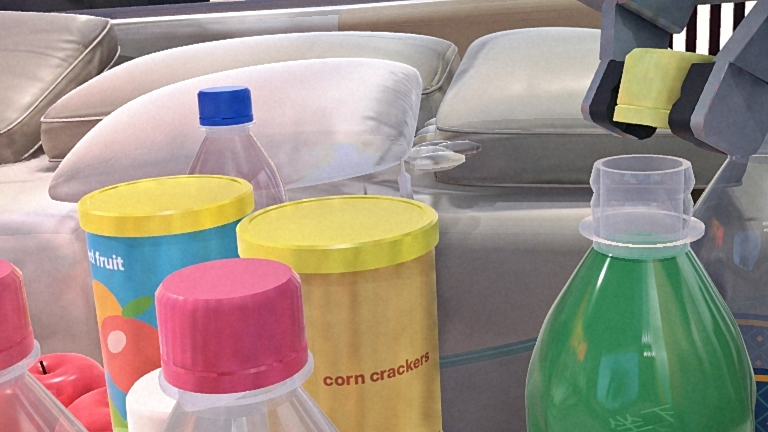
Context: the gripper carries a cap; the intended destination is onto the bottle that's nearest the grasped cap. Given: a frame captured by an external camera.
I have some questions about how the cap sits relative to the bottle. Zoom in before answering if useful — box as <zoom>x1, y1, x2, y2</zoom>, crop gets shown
<zoom>468, 0, 768, 300</zoom>
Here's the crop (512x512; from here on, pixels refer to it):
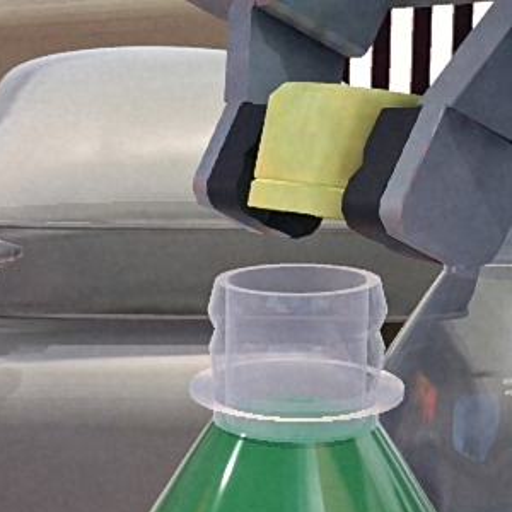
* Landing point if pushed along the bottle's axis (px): (347, 277)
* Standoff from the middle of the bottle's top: 9.0 mm
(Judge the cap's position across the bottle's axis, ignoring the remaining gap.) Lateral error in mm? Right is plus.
7.6 mm
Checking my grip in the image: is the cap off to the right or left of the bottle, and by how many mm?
Right, 7.6 mm
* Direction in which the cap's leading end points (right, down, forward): [-0.15, 0.98, 0.13]
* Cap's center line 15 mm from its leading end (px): (367, 124)
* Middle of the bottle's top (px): (297, 279)
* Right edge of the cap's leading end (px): (453, 236)
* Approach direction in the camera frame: [0.05, 0.97, 0.25]
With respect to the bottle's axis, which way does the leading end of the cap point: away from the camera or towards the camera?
Towards
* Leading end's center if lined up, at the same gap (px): (297, 222)
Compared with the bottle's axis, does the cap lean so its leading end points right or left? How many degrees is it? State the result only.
Left, 9 degrees
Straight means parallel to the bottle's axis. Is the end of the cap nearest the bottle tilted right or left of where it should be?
left
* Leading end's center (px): (348, 220)
